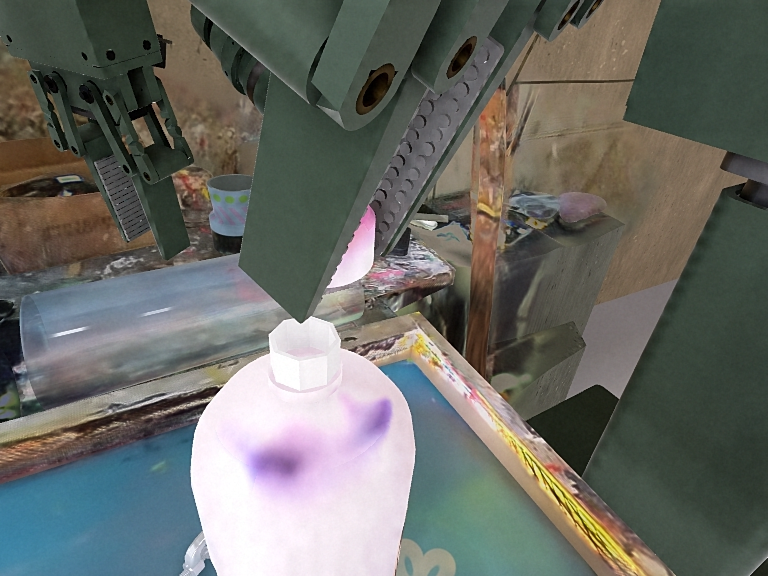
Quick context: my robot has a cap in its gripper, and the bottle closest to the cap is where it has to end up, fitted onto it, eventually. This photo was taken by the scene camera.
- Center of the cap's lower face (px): [325, 259]
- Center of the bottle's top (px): [304, 336]
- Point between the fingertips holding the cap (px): [324, 250]
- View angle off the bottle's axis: 51°
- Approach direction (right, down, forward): [-0.07, 0.83, 0.55]
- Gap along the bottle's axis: 0.0282 m
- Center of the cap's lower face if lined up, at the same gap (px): [303, 259]
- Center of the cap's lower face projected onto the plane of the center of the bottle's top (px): [325, 335]
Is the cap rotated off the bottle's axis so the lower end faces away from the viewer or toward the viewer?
Away
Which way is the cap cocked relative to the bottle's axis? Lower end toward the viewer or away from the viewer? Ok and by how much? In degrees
Away, 5°
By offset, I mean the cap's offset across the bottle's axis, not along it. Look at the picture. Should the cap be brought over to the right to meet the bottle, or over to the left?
left
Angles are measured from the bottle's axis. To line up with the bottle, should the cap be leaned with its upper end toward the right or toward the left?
Its upper end should be leaned toward the right.
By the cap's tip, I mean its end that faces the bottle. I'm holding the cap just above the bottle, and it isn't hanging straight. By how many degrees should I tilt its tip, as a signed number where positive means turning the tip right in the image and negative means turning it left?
-2°
